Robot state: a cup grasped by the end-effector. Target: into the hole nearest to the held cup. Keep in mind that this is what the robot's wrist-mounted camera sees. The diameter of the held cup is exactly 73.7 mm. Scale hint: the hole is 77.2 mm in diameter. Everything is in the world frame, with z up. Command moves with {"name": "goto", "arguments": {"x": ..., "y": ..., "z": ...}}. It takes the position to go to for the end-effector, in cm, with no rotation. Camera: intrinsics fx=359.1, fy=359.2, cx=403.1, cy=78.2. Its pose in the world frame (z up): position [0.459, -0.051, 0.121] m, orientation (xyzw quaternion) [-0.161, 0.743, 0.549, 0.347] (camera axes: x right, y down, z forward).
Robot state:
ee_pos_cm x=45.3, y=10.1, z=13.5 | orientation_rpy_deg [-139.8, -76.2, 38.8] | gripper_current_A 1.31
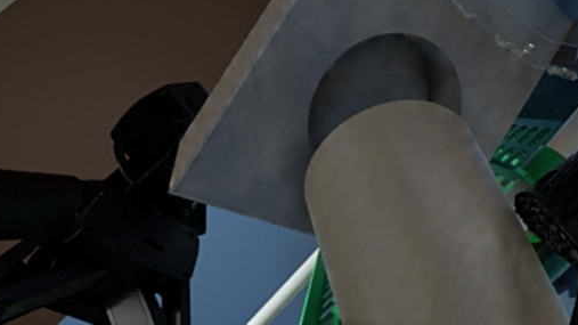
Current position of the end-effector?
x=45.3, y=10.1, z=13.5
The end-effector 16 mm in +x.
{"name": "goto", "arguments": {"x": 46.9, "y": 10.1, "z": 13.5}}
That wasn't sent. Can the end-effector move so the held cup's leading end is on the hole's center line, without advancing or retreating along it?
{"name": "goto", "arguments": {"x": 45.9, "y": 9.4, "z": 11.7}}
